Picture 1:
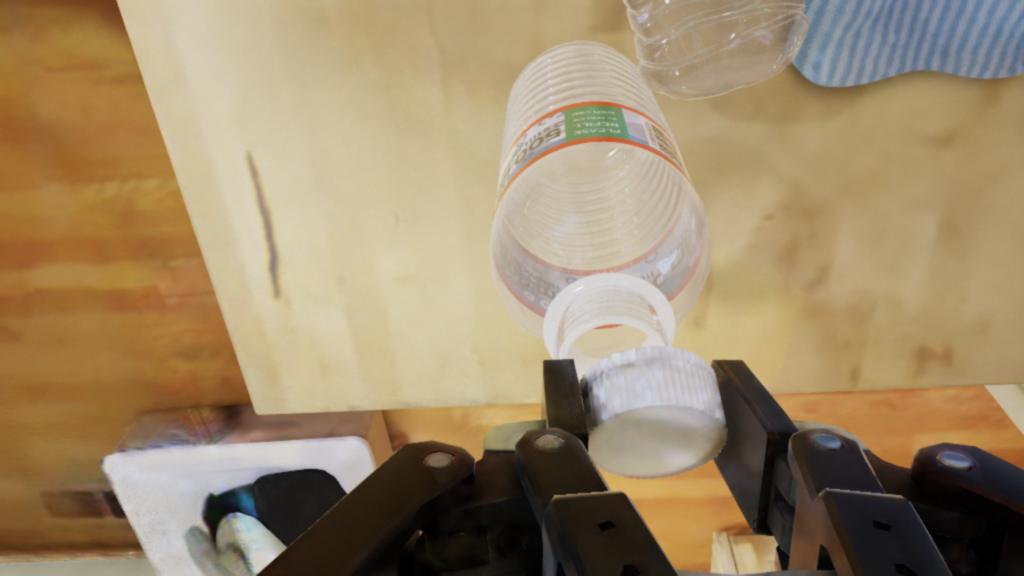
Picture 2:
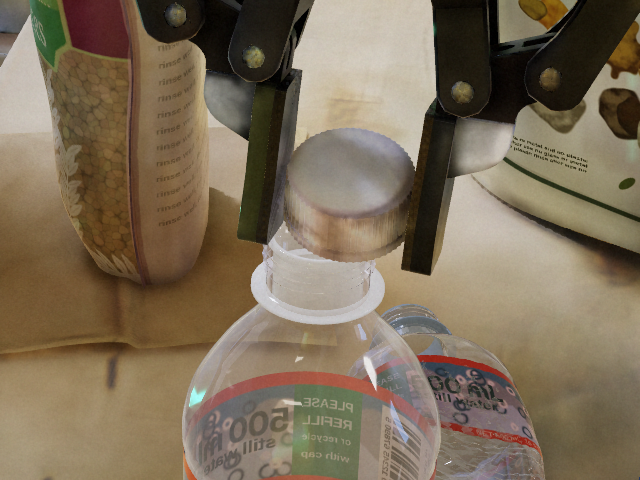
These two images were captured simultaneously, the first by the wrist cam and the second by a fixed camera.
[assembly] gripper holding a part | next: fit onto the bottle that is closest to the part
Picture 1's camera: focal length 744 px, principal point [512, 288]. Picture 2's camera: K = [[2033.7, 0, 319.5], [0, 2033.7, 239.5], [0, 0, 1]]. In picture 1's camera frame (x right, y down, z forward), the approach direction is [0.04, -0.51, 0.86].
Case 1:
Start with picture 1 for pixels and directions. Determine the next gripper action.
Swing the part's back end 16° towards the camera, pivoting on its leading end. Move the part 6.4 mm left and 2.1 mm towards the camera. Then push it straight on.
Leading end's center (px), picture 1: [645, 387]
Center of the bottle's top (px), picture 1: [613, 364]
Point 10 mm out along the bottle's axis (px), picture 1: [616, 392]
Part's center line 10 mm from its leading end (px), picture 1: [652, 426]
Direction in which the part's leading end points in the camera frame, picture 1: [-0.01, -0.73, 0.69]
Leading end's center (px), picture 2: [348, 215]
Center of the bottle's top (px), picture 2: [320, 234]
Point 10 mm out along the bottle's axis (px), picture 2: [321, 198]
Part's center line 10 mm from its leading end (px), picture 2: [350, 185]
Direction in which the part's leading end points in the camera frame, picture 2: [-0.03, 0.66, 0.75]
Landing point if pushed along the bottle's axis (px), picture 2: [347, 240]
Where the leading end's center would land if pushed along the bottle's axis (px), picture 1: [642, 368]
